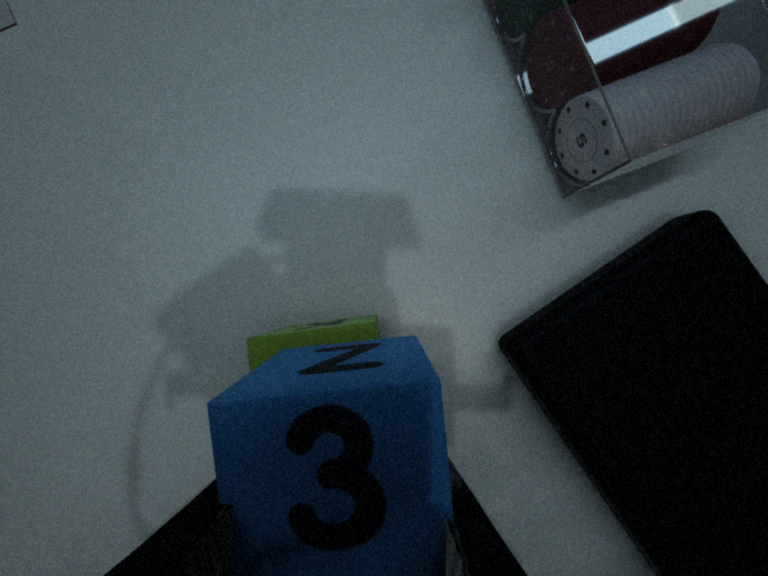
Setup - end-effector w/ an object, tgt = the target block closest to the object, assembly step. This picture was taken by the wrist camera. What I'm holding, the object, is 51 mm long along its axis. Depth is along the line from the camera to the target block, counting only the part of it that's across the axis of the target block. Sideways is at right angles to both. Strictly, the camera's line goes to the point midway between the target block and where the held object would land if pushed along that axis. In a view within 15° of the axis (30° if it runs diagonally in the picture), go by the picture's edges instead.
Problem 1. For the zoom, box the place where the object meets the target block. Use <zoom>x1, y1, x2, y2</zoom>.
<zoom>150, 170, 490, 510</zoom>
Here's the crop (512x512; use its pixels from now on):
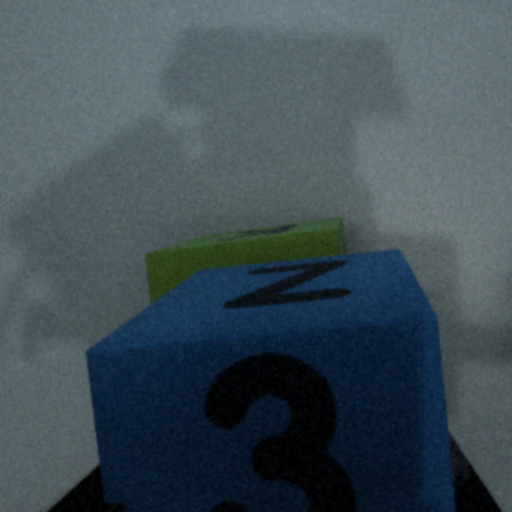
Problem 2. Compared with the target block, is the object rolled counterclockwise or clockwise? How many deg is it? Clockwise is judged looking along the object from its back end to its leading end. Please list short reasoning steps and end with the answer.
Across its leading end, its midline runs from (210, 369) to (410, 349)
Matched to the target block, that would run from (210, 372) to (410, 346)
So it's rolled about 2° clockwise
So: 2 deg clockwise
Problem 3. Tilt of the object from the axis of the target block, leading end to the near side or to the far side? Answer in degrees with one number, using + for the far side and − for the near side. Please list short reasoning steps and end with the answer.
If it were straight, the object would be seen about 20° from end-on
It's seen about 23° from end-on
Its back end leans 23 - 20 = 3° to the far side, so its leading end points to the near side
So: -3
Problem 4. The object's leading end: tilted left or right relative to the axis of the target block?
Left
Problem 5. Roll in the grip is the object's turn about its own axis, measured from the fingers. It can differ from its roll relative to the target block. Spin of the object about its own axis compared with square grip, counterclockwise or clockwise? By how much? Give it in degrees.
9 deg counterclockwise
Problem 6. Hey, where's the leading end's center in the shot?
(310, 359)
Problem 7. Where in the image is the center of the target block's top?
(252, 336)
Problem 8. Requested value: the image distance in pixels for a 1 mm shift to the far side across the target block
3.9
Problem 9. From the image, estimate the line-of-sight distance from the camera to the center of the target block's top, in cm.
13.4 cm
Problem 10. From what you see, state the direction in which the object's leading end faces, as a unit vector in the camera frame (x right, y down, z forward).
[0.00, -0.04, 1.00]
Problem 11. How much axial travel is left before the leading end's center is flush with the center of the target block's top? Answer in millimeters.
6.2 mm
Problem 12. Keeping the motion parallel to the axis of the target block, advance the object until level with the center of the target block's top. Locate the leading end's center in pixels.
(312, 350)
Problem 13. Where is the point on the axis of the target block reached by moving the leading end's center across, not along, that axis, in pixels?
(247, 344)
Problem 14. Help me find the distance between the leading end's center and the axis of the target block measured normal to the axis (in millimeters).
15.8
